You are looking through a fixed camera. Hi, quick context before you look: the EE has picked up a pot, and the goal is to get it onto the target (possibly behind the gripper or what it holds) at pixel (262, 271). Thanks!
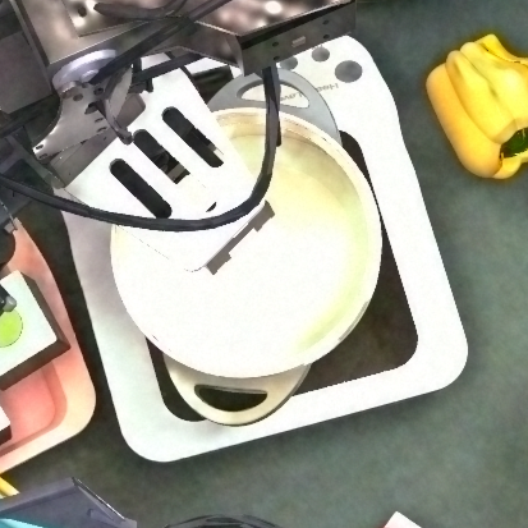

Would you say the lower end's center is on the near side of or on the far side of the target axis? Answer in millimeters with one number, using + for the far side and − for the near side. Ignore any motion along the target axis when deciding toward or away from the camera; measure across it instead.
1

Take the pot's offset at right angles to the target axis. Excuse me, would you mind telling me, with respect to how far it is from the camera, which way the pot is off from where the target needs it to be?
Too far from the camera

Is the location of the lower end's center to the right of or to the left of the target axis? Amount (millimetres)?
0 mm

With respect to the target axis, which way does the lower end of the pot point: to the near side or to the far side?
Far side

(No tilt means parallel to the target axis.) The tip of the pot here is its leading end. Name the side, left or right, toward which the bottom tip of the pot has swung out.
right

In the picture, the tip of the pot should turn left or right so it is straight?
left
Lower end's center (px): (264, 257)
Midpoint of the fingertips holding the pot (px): (153, 172)
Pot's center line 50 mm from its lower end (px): (246, 243)
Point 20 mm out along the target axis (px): (263, 257)
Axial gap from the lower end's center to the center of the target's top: 16 mm
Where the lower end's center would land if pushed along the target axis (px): (263, 268)
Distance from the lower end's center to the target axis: 1 mm
